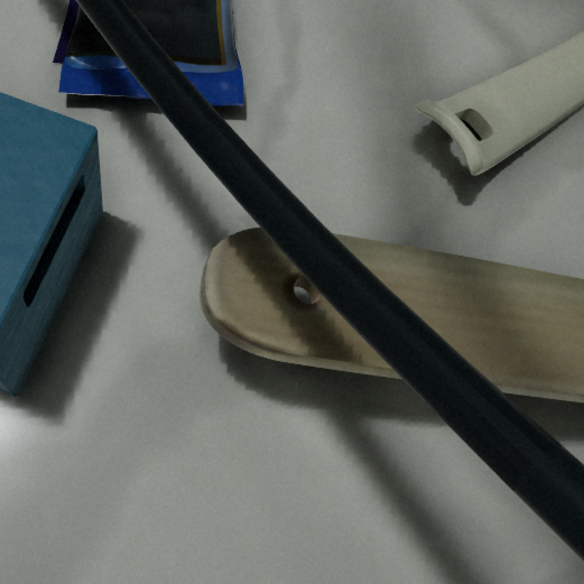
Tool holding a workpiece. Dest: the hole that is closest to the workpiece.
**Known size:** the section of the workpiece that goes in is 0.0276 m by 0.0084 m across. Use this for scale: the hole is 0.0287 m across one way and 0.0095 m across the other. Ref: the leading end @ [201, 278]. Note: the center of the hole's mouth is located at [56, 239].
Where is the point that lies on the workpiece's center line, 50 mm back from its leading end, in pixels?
[436, 319]
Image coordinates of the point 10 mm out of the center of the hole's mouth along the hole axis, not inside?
[101, 256]
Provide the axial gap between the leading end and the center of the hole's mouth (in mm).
30.4 mm
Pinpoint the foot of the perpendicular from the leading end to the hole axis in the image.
[196, 292]
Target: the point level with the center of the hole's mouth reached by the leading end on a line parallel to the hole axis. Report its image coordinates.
[63, 226]
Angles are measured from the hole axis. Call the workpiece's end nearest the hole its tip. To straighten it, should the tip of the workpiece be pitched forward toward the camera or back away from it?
The tip should be pitched back away from the camera.
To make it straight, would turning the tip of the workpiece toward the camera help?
No
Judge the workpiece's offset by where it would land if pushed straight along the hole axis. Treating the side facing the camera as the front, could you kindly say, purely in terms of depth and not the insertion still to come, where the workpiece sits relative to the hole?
Behind it
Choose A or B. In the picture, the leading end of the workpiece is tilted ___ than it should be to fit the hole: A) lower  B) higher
A
